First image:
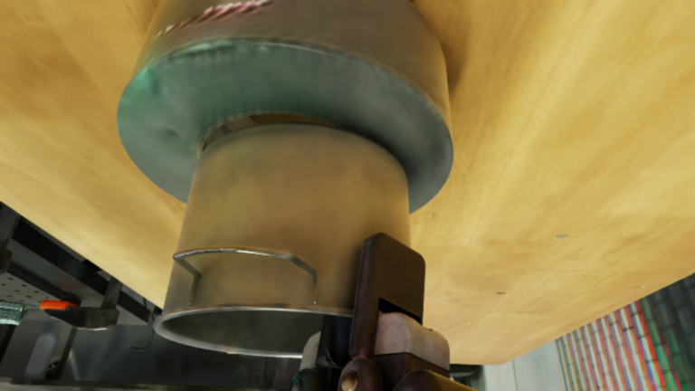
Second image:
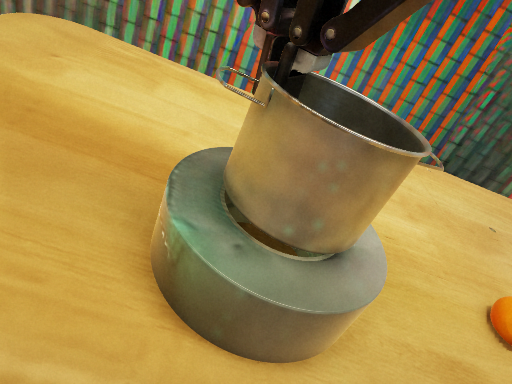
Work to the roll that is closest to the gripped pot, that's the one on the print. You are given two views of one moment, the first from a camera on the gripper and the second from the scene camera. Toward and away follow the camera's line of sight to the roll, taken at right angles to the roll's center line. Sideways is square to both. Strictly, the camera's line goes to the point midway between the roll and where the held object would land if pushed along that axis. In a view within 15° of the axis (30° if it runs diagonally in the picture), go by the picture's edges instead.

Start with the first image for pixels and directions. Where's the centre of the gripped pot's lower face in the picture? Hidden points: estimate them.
(303, 180)
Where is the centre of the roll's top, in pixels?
(290, 169)
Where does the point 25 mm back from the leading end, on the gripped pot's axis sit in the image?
(299, 232)
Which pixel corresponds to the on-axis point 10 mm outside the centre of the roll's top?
(287, 189)
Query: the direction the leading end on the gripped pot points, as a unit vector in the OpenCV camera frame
[0.02, -0.88, 0.47]
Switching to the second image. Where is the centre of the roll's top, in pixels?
(282, 210)
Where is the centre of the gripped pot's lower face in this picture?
(290, 202)
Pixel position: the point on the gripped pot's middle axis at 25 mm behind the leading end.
(308, 169)
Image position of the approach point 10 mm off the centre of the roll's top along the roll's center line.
(289, 197)
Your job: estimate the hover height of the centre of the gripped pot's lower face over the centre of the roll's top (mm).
3.3
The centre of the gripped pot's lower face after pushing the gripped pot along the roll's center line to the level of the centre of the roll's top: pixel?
(288, 206)
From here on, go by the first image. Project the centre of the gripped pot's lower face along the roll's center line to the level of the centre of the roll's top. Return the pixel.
(304, 174)
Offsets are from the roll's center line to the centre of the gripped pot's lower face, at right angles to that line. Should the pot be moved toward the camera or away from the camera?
toward the camera
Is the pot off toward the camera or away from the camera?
away from the camera
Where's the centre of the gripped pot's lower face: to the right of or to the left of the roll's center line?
Right
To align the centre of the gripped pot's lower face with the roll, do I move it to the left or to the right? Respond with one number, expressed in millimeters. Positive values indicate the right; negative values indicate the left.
-6.5
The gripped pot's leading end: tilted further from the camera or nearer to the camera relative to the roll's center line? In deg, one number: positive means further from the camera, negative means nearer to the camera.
-1
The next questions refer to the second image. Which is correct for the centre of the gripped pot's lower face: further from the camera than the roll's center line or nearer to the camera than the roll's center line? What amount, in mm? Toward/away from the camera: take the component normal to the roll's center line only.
6.7 mm further
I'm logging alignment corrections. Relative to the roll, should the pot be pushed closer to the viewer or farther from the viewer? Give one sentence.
It should be pushed closer to the viewer.
